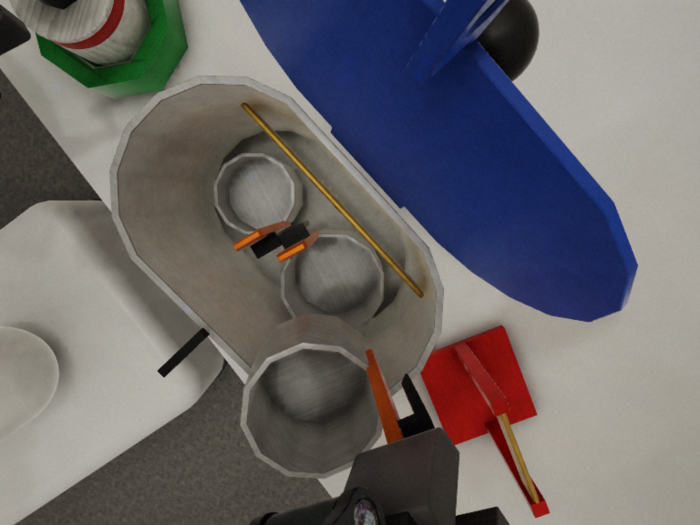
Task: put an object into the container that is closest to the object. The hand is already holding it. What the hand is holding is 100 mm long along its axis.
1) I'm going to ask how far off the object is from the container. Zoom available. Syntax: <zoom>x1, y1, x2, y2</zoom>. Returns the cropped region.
<zoom>100, 110, 510, 520</zoom>
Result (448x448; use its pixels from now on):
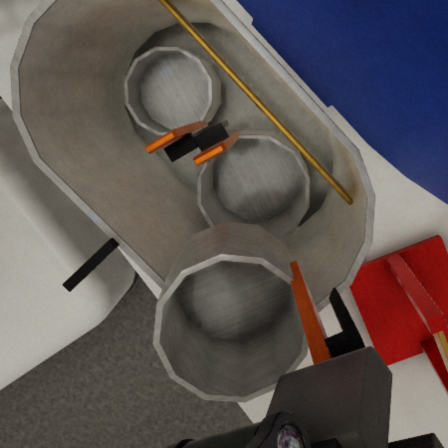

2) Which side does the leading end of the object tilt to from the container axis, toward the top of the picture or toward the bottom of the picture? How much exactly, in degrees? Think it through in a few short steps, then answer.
Leading end at [234, 282]
50 mm back along its center line: [232, 356]
If it were straight, that would be at [215, 358]
The difference has a component of 1.6 px toward the top of the picture
At about 3.5 px/mm, that's 1.6 / 3.5 = 0.5 mm
Its rear end leans asin(0.5 / 50) = 1° that way, so its leading end points toward the bottom of the picture
=> Down, 1°

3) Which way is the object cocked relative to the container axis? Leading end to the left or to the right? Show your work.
Leading end at [234, 282]
50 mm back along its center line: [232, 356]
If it were straight, that would be at [215, 358]
The difference has a component of 17.3 px to the right
At about 3.77 px/mm, that's 17.3 / 3.77 = 4.6 mm
Its rear end leans asin(4.6 / 50) = 5° that way, so its leading end points to the left
=> Left

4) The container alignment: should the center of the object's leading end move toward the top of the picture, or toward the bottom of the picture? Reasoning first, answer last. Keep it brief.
Leading end at [234, 282], container at [253, 191]
Gap along the axis ≈ 69.9 mm
Pushed straight in, it lands at [247, 229]
Its miss has a component of 38.1 px toward the bottom of the picture
Scale that way ≈ 1.89 px/mm
Offset = 38.1 / 1.89 = 20.2 mm
=> Up

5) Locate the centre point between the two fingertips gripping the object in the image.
[368, 421]

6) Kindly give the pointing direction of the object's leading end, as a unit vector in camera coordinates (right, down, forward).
[-0.07, -0.14, 0.99]
